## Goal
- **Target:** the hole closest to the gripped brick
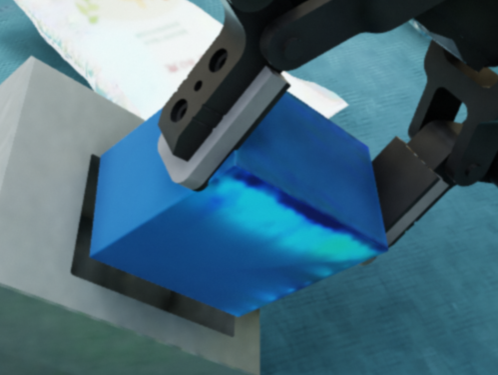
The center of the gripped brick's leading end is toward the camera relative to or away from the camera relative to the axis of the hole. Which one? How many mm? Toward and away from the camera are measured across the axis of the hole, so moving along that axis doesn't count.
Away, 1.8 mm
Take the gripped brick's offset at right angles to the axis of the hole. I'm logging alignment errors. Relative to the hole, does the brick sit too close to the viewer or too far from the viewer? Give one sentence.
It sits too far from the viewer.
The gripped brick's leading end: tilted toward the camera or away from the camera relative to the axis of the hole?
Toward
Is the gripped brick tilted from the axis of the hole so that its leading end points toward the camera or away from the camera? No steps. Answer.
Toward
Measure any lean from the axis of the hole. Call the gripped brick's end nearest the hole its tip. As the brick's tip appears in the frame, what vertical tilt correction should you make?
Tip tilted up
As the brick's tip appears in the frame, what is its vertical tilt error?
Tip tilted down
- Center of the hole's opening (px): [164, 247]
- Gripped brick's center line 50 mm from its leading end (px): [280, 175]
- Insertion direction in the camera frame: [-0.66, 0.40, 0.64]
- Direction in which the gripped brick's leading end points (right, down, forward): [-0.66, 0.46, 0.59]
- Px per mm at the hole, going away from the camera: 2.1
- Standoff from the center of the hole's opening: 2.8 mm
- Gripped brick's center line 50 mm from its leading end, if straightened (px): [281, 185]
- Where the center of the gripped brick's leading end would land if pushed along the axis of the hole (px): [165, 240]
